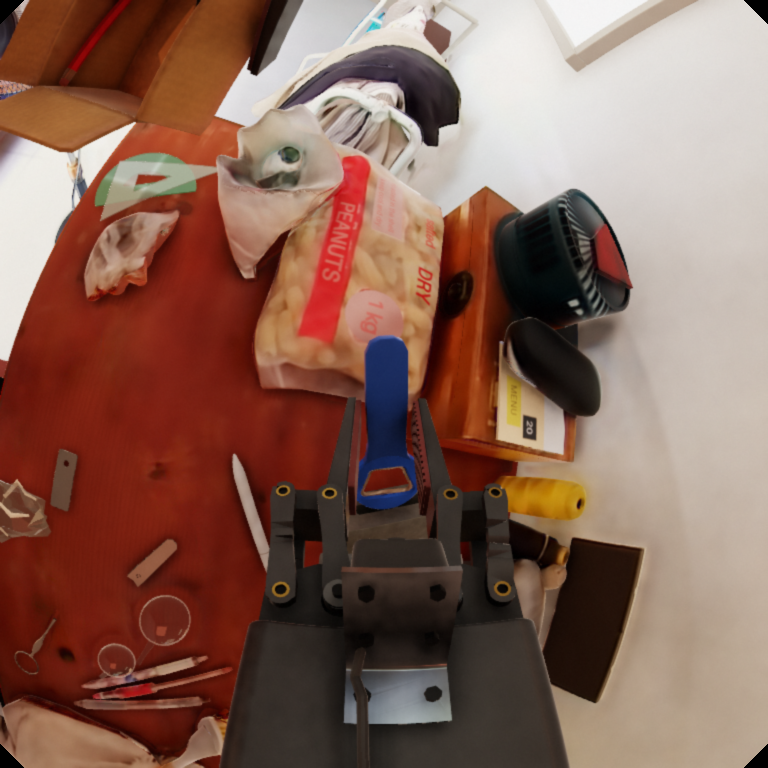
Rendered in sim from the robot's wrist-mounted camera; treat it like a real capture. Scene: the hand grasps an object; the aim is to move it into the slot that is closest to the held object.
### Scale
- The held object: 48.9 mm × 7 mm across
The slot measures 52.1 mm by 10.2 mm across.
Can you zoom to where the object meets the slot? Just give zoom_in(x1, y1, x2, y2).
zoom_in(230, 290, 550, 610)
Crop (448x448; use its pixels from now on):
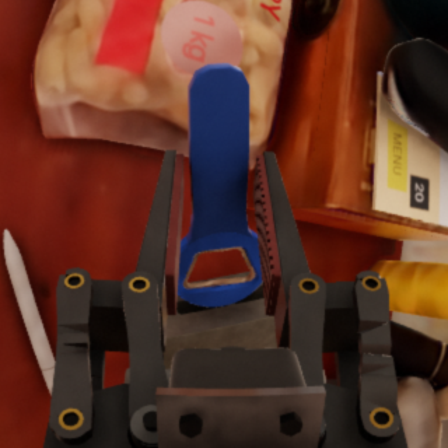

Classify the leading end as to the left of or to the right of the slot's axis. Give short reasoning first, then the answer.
Leading end at [219, 303], slot at [224, 299]
Gap along the axis ≈ 6.8 mm
Pushed straight in, it lands at [218, 312]
Its miss has a component of 5.0 px to the left
Scale that way ≈ 1.9 px/mm
Offset = 5.0 / 1.9 = 2.6 mm
Answer: left

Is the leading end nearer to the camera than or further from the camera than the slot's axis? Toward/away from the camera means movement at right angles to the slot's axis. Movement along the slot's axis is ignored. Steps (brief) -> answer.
Leading end at [219, 303], slot at [224, 299]
Gap along the axis ≈ 6.8 mm
Pushed straight in, it lands at [218, 312]
Its miss has a component of 13.0 px nearer to the camera
Scale that way ≈ 1.29 px/mm
Offset = 13.0 / 1.29 = 10.1 mm
Answer: nearer

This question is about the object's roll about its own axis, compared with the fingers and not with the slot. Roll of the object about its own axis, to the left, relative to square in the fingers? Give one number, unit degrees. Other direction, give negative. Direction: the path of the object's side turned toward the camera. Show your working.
Across its leading end, its midline runs from [202, 305] to [235, 301]
Square in the fingers, that would run from [202, 303] to [235, 303]
So it's rolled about 10° to the right
Answer: -10

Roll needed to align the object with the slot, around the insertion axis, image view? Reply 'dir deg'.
ccw 6

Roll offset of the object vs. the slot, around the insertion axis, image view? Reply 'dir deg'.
cw 6

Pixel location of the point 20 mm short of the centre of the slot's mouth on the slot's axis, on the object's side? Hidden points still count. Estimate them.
[224, 271]

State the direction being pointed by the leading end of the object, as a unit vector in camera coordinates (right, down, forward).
[0.00, 0.91, 0.42]

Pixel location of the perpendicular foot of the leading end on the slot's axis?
[224, 290]

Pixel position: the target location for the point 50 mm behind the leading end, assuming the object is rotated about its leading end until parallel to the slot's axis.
[220, 223]
